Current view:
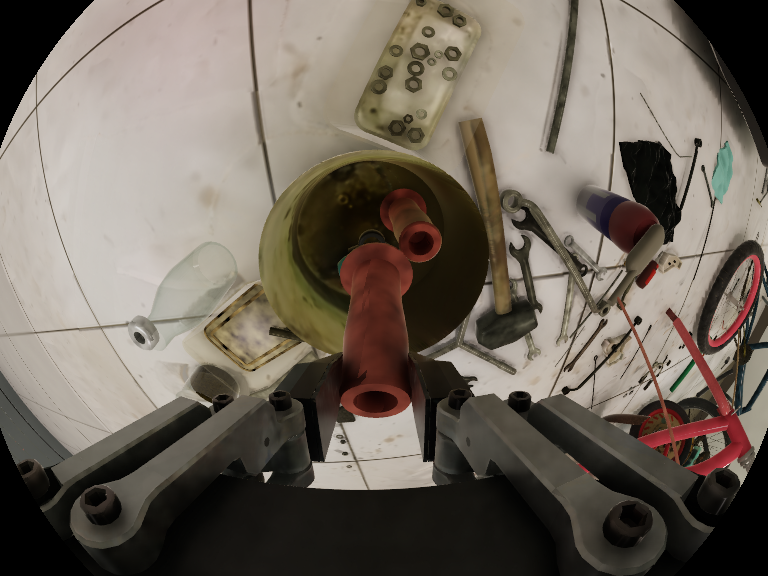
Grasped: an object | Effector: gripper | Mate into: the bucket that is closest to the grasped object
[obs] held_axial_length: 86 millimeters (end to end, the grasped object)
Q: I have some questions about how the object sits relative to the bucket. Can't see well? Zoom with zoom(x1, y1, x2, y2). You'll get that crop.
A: zoom(190, 0, 640, 450)
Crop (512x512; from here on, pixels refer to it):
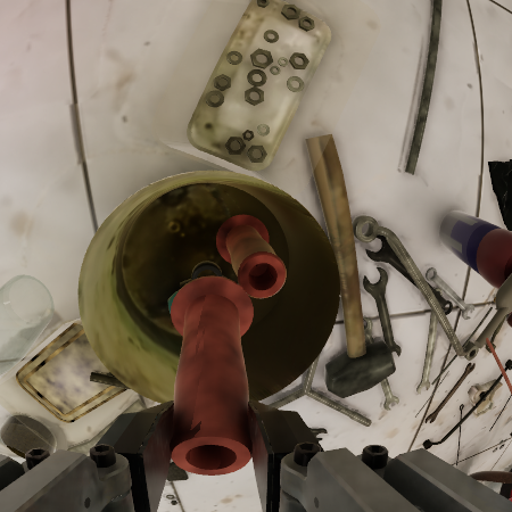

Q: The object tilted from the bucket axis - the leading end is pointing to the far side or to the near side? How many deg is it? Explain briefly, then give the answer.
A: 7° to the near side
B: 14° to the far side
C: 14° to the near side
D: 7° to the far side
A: If it were straight, the object would be seen about 27° from end-on
It's seen about 34° from end-on
Its tail end leans 34 - 27 = 7° to the far side, so its leading end points to the near side
Final answer: A

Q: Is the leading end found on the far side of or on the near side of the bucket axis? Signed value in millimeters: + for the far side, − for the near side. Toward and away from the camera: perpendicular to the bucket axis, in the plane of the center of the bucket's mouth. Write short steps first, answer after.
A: Leading end at [212, 311], bucket at [211, 311]
Gap along the axis ≈ 21.0 mm
Pushed straight in, it lands at [210, 295]
Its miss has a component of 16.5 px to the near side
Scale that way ≈ 1.53 px/mm
Offset = 16.5 / 1.53 = 10.8 mm
Final answer: -10.8
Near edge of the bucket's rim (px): [196, 173]
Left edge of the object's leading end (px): [172, 314]
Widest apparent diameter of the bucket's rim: 258 px
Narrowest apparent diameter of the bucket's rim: 234 px
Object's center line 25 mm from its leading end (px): [211, 341]
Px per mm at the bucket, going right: 1.7
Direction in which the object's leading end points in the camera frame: [-0.02, -0.60, 0.80]
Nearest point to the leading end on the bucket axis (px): [212, 329]
